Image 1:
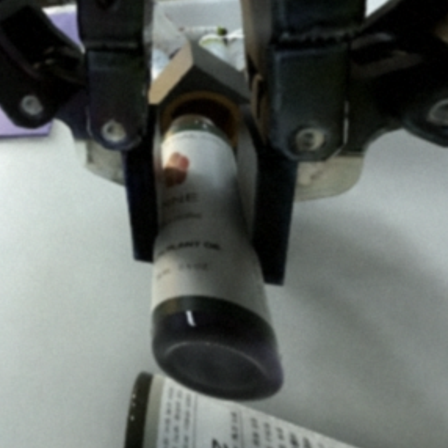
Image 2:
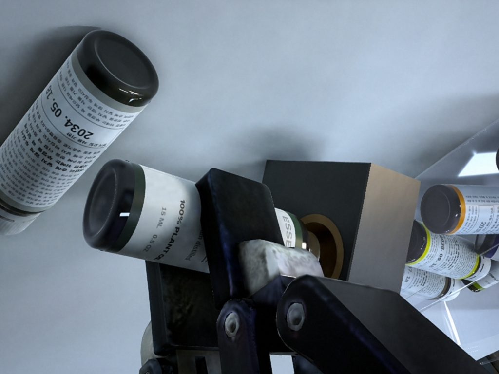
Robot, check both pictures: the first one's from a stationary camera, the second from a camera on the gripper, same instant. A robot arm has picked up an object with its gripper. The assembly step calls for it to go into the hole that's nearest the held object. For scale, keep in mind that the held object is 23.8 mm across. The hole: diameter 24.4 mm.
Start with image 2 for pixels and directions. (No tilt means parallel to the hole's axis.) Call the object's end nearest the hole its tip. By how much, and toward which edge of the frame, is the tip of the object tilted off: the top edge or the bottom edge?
3.1° toward the bottom edge
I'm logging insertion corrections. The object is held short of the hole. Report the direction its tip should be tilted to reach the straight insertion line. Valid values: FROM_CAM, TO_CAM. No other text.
FROM_CAM
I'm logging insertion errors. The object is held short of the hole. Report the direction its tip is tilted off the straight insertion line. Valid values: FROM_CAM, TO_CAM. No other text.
TO_CAM
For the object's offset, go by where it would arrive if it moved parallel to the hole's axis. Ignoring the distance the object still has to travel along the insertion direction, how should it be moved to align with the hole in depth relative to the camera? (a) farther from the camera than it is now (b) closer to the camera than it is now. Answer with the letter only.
a
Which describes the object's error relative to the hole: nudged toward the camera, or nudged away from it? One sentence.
It's nudged toward the camera.
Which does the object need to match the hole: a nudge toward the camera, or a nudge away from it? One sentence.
It needs a nudge away from the camera.
